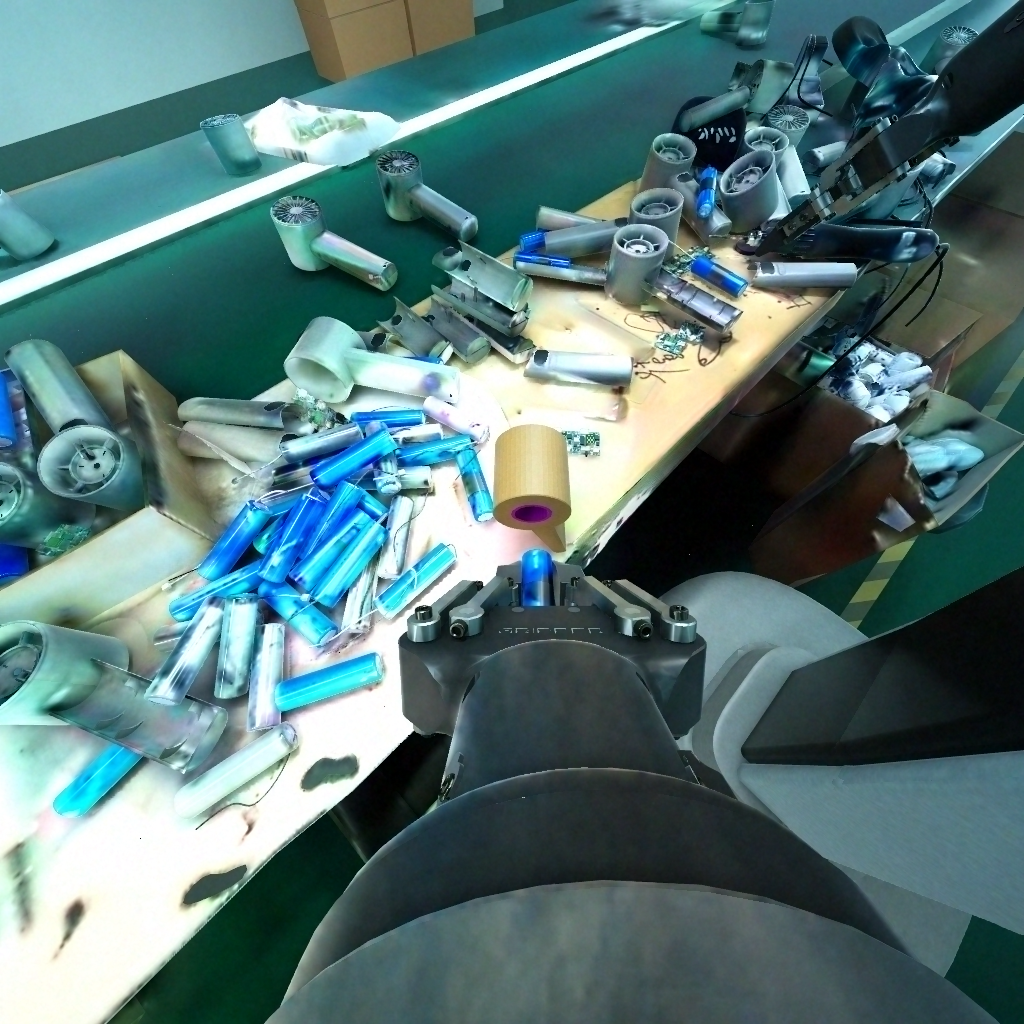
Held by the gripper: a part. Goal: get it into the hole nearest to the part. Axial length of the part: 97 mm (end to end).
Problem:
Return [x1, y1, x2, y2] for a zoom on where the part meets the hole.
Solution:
[460, 500, 610, 650]
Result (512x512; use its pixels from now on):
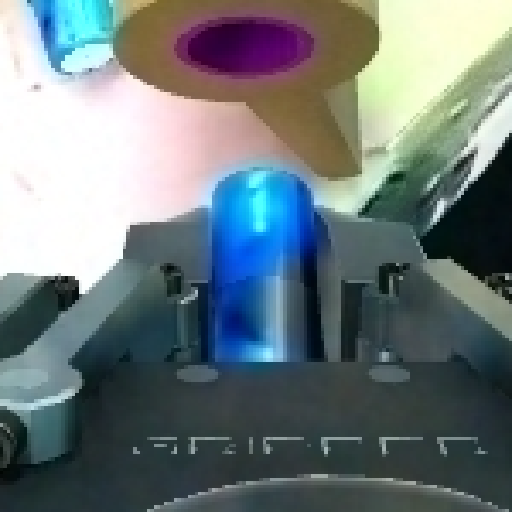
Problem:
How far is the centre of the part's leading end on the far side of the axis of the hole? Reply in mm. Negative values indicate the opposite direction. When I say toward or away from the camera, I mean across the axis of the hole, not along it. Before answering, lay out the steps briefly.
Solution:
Leading end at (261, 195), hole at (245, 49)
Gap along the axis ≈ 27.1 mm
Pushed straight in, it lands at (258, 56)
Its miss has a component of 7.9 px away from the camera
Scale that way ≈ 2.43 px/mm
Offset = 7.9 / 2.43 = 3.3 mm
Answer: 3.3
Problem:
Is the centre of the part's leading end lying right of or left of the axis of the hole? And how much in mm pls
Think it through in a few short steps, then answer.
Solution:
Leading end at (261, 195), hole at (245, 49)
Gap along the axis ≈ 27.1 mm
Pushed straight in, it lands at (258, 56)
Its miss has a component of 13.2 px right
Scale that way ≈ 5.47 px/mm
Offset = 13.2 / 5.47 = 2.4 mm
Answer: 2.4 mm right
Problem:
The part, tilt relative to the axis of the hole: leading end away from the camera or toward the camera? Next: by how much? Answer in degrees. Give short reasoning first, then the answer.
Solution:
If it were straight, the part would be seen about 70° from end-on
It's seen about 55° from end-on
Its tail end leans 70 - 55 = 15° toward the camera, so its leading end points away from the camera
Answer: 15° away
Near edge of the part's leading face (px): (260, 165)
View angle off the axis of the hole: 63°
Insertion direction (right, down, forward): [0.01, -0.89, 0.45]
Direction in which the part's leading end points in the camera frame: [0.02, -0.75, 0.66]
